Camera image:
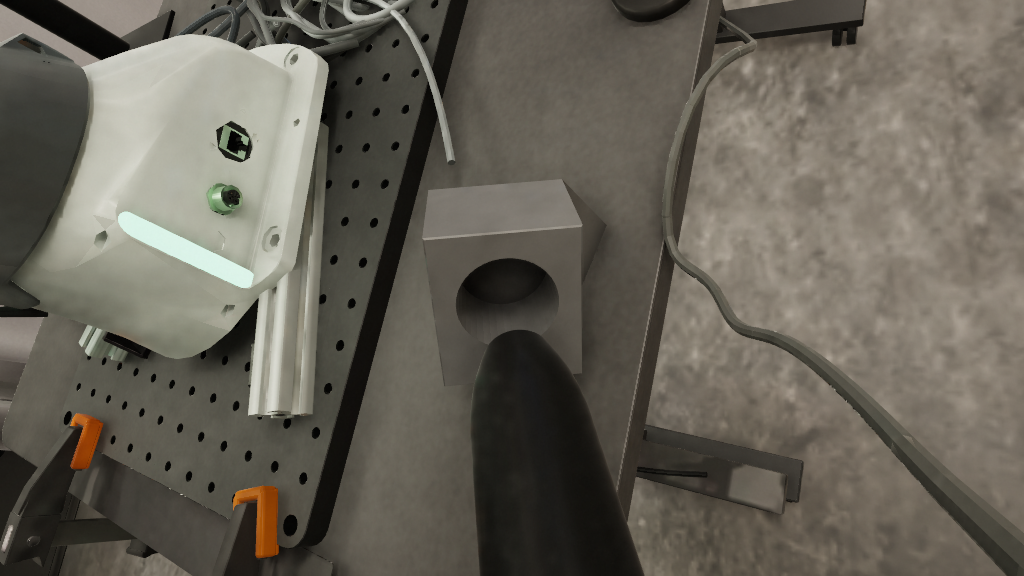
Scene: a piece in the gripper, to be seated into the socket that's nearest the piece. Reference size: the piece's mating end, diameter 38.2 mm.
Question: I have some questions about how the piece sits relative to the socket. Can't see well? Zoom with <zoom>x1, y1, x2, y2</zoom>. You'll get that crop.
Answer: <zoom>260, 136, 700, 576</zoom>
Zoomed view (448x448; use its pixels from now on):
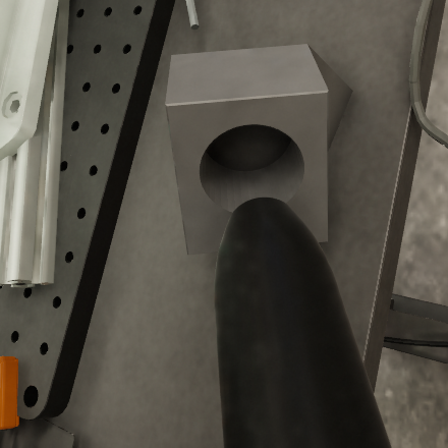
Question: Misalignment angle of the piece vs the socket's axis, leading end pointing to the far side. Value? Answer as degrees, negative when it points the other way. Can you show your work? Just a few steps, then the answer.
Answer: Leading end at [261, 222]
50 mm back along its center line: [280, 327]
If it were straight, that would be at [276, 324]
The difference has a component of 3.3 px to the far side
At about 2.44 px/mm, that's 3.3 / 2.44 = 1.4 mm
Its back end leans asin(1.4 / 50) = 2° that way, so its leading end points to the near side
Answer: -2
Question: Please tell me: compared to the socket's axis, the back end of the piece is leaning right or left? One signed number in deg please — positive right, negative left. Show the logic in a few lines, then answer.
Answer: Leading end at [261, 222]
50 mm back along its center line: [280, 327]
If it were straight, that would be at [276, 324]
The difference has a component of 4.1 px right
At about 3.41 px/mm, that's 4.1 / 3.41 = 1.2 mm
Its back end leans asin(1.2 / 50) = 1° that way, so its leading end points left
Answer: 1
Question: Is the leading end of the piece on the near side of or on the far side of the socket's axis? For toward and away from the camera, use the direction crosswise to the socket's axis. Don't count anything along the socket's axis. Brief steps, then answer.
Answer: Leading end at [261, 222], socket at [252, 171]
Gap along the axis ≈ 12.1 mm
Pushed straight in, it lands at [258, 203]
Its miss has a component of 32.9 px to the far side
Scale that way ≈ 2.21 px/mm
Offset = 32.9 / 2.21 = 14.9 mm
Answer: far side
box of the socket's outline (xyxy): [199, 124, 304, 214]
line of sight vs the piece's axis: 38°
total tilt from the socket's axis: 2°
